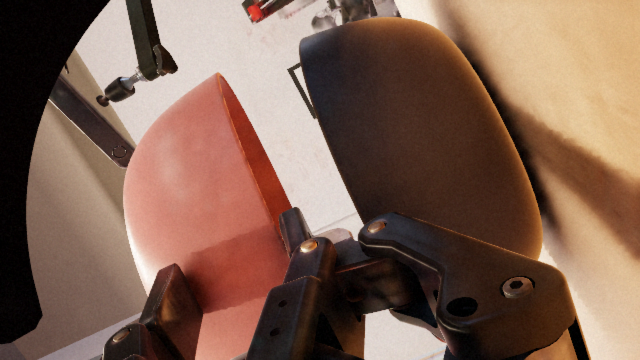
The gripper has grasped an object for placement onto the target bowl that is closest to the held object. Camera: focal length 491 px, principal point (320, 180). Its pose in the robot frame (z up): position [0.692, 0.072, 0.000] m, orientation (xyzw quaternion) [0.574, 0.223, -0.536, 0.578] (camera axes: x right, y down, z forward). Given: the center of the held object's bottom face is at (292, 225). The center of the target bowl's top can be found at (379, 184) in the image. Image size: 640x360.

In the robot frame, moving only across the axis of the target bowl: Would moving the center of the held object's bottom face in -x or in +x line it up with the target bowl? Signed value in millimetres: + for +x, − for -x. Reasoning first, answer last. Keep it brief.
Move down in the image ≈ 0.2 mm, along [0.95, -0.31, 0.00]
Move away from the camera ≈ 20.0 mm, along [-0.31, -0.95, 0.00]
x: 0.2 × 0.95 + 20.0 × -0.31 = -6.0 mm
Final answer: -6.0

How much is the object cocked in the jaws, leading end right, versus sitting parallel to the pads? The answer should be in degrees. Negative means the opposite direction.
+88

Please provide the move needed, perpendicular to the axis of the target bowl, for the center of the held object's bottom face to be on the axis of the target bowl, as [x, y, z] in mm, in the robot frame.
[-6.0, -19.1, 0.0]

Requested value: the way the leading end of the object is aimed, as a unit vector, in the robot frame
[-0.08, -0.26, -0.96]

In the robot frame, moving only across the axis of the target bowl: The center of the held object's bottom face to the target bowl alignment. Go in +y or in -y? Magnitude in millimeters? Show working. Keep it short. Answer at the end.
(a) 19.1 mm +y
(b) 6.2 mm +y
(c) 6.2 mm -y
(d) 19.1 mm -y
Move down in the image ≈ 0.2 mm, along [0.95, -0.31, 0.00]
Move away from the camera ≈ 20.0 mm, along [-0.31, -0.95, 0.00]
y: 0.2 × -0.31 + 20.0 × -0.95 = -19.1 mm
Final answer: d

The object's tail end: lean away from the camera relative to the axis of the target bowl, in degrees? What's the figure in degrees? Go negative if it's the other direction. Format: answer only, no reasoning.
-16

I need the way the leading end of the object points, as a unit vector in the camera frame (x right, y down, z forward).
[0.91, -0.41, 0.03]

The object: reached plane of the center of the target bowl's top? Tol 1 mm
no

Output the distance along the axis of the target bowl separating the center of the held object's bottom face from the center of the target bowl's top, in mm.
47.2

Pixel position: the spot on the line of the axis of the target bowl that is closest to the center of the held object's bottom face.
(303, 220)

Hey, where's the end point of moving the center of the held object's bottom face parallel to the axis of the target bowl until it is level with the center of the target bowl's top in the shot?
(374, 187)
